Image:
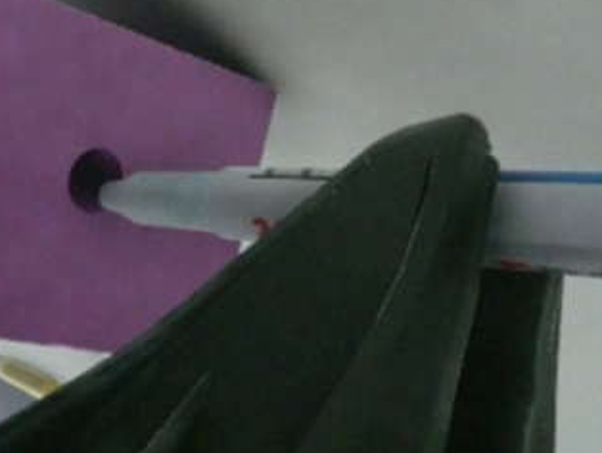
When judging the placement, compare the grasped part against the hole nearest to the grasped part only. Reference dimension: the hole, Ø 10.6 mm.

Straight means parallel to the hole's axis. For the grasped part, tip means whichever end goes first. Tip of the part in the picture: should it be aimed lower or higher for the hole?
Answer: higher
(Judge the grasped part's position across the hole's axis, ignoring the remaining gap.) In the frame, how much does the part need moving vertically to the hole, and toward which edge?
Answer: 2.3 mm, toward the top edge
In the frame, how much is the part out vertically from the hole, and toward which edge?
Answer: 2.3 mm, toward the bottom edge
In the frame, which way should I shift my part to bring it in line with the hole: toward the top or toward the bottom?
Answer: top
